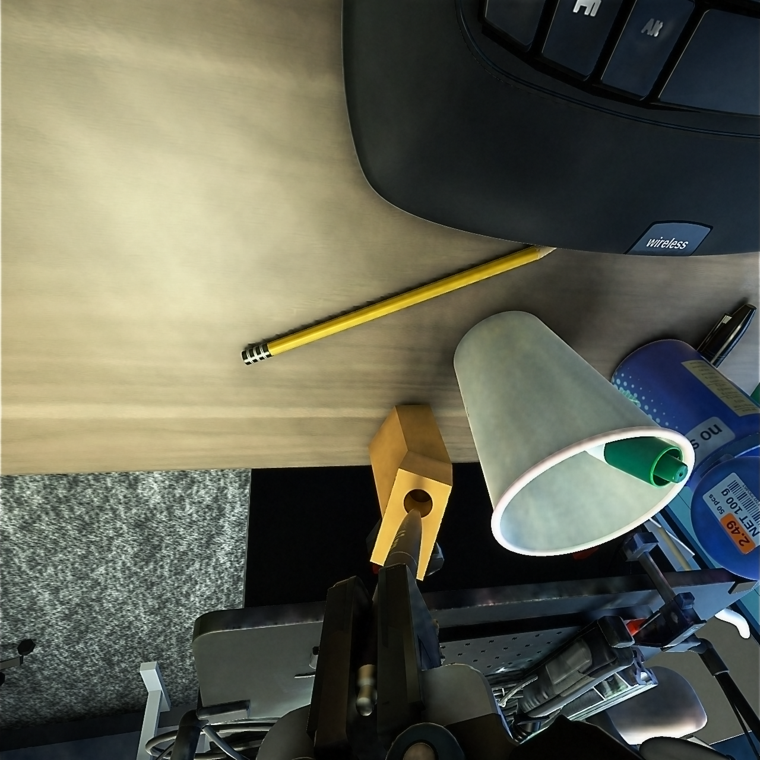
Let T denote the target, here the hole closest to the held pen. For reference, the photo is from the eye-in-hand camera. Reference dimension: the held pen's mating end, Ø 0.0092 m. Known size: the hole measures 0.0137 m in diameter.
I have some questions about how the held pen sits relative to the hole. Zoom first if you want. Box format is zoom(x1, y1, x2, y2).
zoom(360, 470, 460, 570)
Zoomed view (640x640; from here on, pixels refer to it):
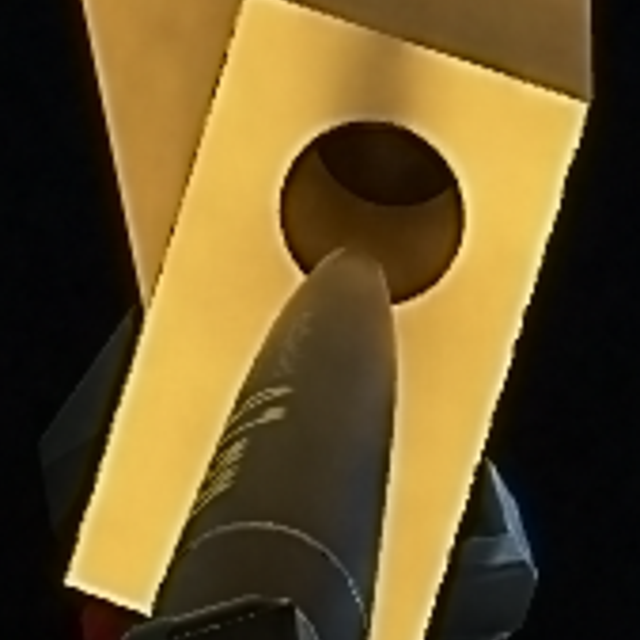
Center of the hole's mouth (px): (371, 213)
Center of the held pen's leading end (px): (350, 282)
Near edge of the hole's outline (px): (393, 123)
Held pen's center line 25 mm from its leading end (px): (326, 377)
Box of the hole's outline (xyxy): [279, 120, 464, 306]
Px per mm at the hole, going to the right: 13.7
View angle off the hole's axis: 17 degrees
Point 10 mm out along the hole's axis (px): (361, 254)
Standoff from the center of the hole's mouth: 1 mm
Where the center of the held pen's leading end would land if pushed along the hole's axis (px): (351, 277)
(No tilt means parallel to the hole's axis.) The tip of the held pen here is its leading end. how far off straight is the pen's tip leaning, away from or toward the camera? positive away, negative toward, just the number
+4°
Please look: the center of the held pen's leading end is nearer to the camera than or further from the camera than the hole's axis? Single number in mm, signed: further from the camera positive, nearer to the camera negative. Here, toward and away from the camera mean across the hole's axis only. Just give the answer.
+5
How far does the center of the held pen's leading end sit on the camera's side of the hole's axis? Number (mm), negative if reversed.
-5
